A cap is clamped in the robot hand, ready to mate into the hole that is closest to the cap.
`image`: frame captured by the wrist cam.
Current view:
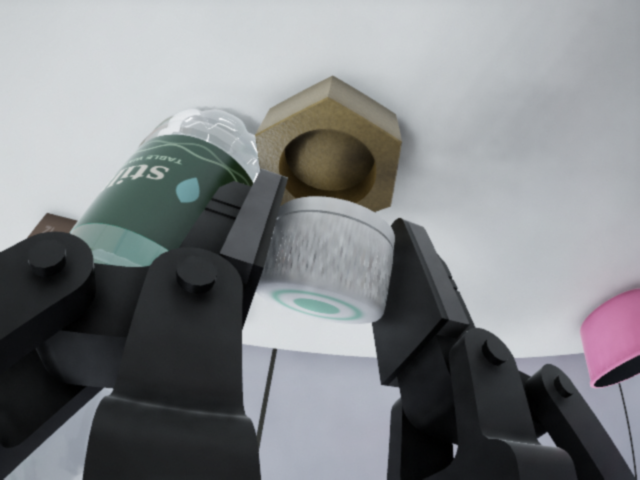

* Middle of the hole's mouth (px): x=327, y=172
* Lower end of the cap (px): x=334, y=231
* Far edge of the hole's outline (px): x=323, y=208
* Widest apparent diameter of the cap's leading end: 121 px
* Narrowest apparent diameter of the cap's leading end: 58 px
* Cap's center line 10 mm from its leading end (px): x=325, y=267
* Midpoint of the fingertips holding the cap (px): x=330, y=241
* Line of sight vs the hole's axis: 35°
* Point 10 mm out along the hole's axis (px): x=324, y=189
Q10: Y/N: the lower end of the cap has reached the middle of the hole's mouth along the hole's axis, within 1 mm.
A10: No
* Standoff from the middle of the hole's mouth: 37.6 mm
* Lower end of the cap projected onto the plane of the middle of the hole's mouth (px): x=342, y=151
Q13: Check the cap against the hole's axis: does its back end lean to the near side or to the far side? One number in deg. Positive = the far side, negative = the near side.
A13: 17
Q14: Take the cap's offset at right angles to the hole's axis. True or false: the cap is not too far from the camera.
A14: True
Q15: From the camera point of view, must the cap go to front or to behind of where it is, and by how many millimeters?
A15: To behind, 9.2 mm
